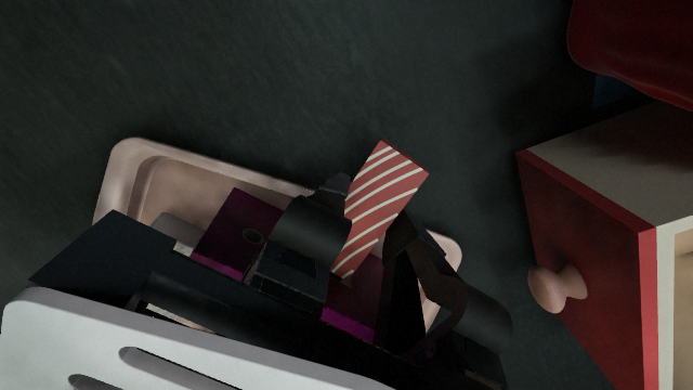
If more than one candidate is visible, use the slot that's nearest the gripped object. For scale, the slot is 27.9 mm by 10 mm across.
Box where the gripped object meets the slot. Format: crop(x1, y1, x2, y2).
crop(220, 100, 410, 290)
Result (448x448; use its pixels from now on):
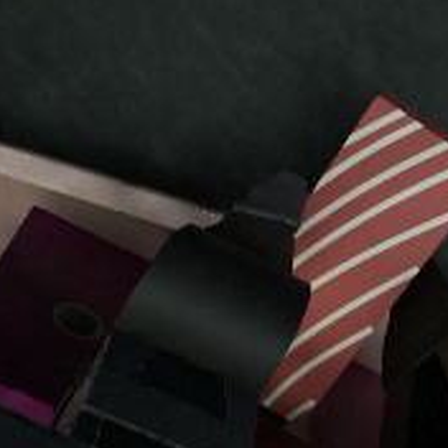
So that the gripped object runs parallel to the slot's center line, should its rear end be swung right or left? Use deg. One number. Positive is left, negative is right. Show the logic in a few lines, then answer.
Leading end at (252, 386)
50 mm back along its center line: (373, 217)
If it were straight, that would be at (369, 213)
The difference has a component of 4.9 px right
At about 4.81 px/mm, that's 4.9 / 4.81 = 1.0 mm
Its rear end leans asin(1.0 / 50) = 1° that way, so its leading end points left
Answer: 1
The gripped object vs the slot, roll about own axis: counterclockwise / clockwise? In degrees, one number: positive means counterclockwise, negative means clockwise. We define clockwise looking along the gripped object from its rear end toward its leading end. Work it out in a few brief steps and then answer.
Across its leading end, its midline runs from (202, 354) to (301, 417)
Matched to the slot, that would run from (200, 361) to (302, 410)
So it's rolled about 12° clockwise
Answer: -12
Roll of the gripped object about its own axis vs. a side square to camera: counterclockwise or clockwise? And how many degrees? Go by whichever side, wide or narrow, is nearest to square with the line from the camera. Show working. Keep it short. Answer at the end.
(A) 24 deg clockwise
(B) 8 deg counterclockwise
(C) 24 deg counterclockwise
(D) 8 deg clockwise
Across its leading end, its midline runs from (202, 354) to (301, 417)
Square to the camera, that would run from (204, 351) to (299, 421)
So it's rolled about 8° counterclockwise
Answer: B
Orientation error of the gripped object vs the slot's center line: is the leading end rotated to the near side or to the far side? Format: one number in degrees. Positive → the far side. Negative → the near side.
0
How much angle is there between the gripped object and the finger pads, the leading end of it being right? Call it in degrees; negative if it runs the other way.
0
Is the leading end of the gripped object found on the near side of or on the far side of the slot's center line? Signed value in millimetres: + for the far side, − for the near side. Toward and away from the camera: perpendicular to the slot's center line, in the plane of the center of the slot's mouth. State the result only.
0.8
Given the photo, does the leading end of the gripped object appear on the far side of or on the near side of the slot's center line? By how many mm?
0.8 mm to the far side
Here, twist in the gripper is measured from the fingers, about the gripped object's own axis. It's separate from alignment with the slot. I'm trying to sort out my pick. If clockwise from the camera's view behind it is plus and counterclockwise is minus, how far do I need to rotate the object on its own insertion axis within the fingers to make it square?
-10°
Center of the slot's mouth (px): (246, 397)
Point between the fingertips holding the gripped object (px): (348, 239)
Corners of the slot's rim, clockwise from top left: (194, 360), (297, 408), (299, 435), (190, 386)
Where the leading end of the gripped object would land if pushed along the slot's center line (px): (245, 395)
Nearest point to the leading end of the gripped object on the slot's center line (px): (252, 388)
